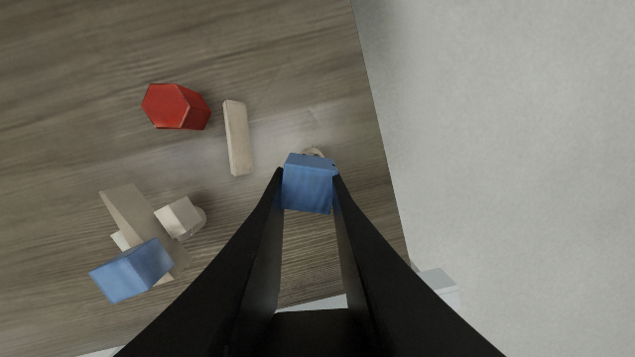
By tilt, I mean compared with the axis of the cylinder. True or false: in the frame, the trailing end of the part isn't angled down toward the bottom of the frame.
False
